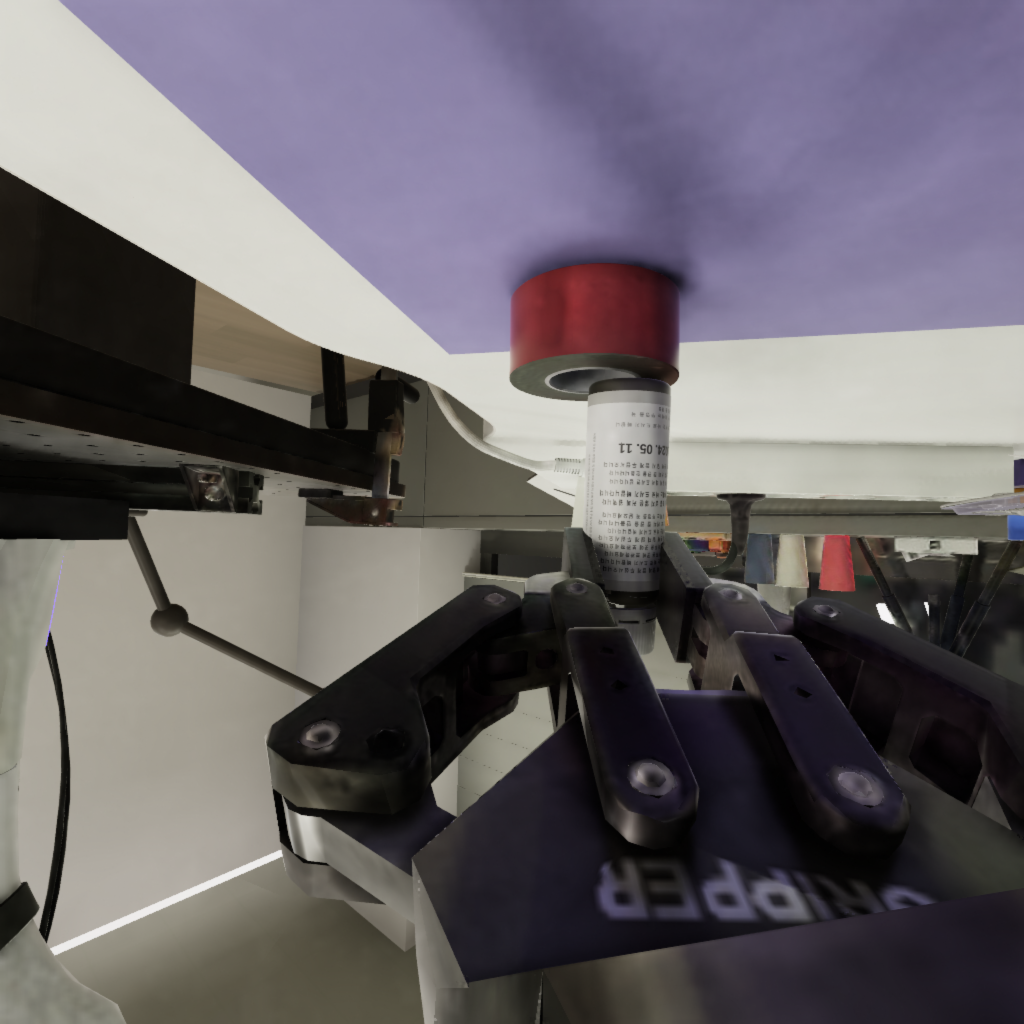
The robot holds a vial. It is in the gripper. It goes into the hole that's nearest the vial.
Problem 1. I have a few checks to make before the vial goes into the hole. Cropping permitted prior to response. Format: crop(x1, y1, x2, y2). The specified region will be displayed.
crop(370, 330, 830, 790)
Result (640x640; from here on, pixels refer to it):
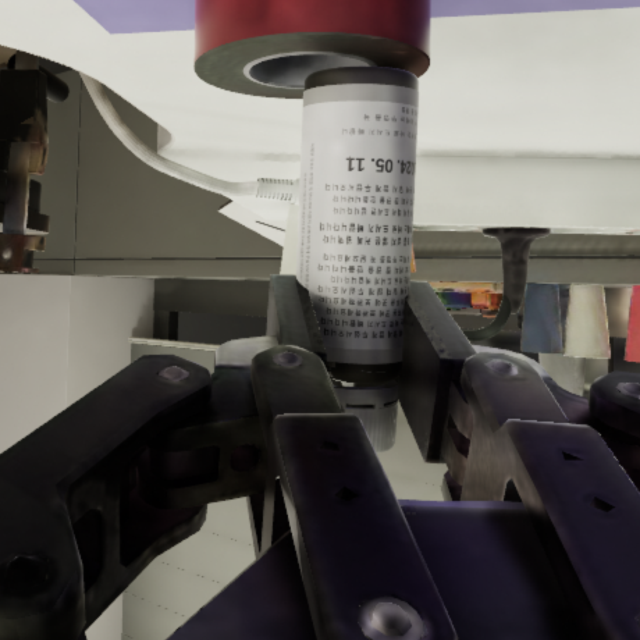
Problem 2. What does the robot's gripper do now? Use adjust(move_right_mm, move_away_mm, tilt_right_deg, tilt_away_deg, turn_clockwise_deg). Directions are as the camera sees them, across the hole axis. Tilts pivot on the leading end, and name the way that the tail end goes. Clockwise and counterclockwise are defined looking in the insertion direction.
adjust(-11.0, 7.7, 1, -5, 0)
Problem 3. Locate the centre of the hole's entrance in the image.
(309, 72)
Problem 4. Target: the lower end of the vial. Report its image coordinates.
(361, 75)
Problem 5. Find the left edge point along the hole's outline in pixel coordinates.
(249, 73)
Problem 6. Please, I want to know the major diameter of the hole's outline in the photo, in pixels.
121
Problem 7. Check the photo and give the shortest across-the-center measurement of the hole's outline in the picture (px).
33
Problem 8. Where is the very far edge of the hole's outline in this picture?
(311, 87)
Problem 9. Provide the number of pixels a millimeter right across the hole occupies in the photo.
4.5
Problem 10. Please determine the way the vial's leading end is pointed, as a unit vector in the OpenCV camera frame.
[0.03, -1.00, -0.05]
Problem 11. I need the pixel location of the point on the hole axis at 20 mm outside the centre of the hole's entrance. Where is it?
(307, 161)
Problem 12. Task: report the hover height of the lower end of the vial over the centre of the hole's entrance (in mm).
3.1
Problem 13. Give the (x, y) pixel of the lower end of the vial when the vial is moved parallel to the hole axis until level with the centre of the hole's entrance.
(361, 61)
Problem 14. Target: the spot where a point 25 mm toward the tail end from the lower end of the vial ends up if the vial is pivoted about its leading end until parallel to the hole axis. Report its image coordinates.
(358, 193)
